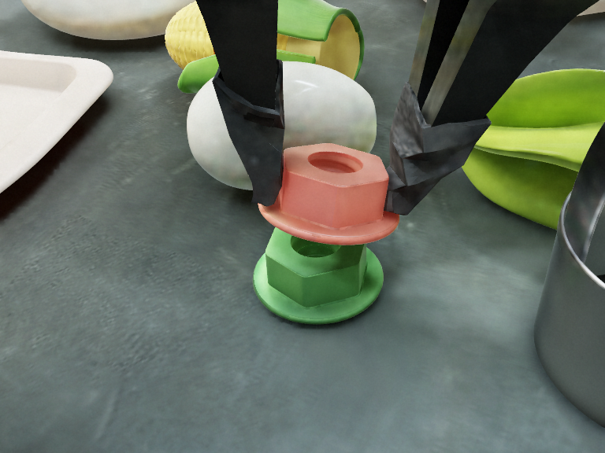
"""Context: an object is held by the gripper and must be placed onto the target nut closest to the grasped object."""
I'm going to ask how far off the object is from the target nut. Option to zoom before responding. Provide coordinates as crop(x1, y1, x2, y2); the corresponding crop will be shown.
crop(230, 130, 440, 340)
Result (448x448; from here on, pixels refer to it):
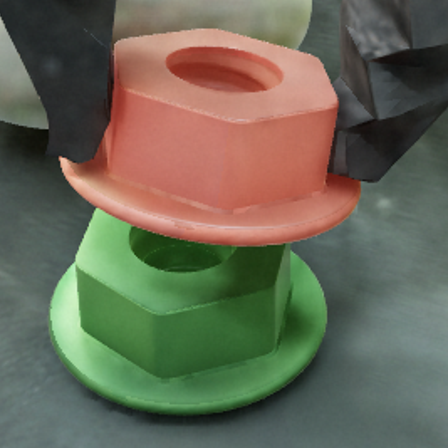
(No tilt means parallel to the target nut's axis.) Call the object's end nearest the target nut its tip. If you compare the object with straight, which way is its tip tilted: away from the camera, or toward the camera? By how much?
Toward the camera, 11 degrees
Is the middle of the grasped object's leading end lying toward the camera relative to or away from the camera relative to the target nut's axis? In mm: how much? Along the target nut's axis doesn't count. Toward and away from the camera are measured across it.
1 mm toward
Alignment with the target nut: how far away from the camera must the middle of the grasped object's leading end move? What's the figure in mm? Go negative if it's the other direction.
1
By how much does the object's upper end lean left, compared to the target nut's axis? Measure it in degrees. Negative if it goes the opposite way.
-9
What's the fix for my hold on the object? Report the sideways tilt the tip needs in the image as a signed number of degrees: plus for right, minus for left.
9°
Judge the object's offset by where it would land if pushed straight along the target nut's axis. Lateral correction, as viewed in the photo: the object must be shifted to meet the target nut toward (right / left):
Left
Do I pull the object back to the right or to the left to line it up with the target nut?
left
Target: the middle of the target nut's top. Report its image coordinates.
x=184, y=236
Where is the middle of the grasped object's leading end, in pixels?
x=209, y=175
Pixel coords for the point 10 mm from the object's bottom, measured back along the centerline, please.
x=220, y=95
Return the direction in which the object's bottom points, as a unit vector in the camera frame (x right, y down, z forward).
[-0.11, 0.88, 0.46]
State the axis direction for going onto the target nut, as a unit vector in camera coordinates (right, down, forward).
[0.04, 0.79, 0.62]
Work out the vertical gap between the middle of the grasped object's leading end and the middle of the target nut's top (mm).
9
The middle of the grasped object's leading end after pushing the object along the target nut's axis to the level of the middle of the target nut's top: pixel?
x=210, y=238
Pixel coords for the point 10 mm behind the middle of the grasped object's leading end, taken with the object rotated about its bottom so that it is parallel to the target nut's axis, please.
x=207, y=102
